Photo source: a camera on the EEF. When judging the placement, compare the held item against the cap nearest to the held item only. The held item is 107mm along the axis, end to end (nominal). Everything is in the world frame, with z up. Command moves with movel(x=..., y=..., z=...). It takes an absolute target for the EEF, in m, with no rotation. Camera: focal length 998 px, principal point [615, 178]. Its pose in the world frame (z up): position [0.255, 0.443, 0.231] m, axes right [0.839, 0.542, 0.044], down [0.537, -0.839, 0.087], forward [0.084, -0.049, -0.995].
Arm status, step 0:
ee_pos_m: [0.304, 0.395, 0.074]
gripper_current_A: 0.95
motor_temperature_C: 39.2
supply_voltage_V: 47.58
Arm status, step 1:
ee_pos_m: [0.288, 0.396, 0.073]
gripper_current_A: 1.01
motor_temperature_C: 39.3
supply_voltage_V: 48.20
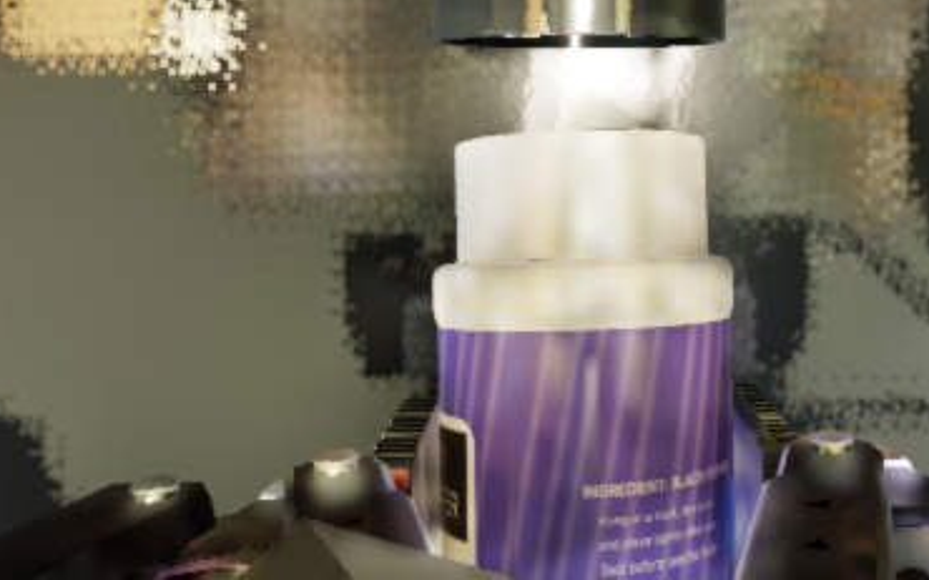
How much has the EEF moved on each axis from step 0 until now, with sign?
[-0.016, 0.001, -0.001]

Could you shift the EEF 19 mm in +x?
movel(x=0.307, y=0.396, z=0.073)
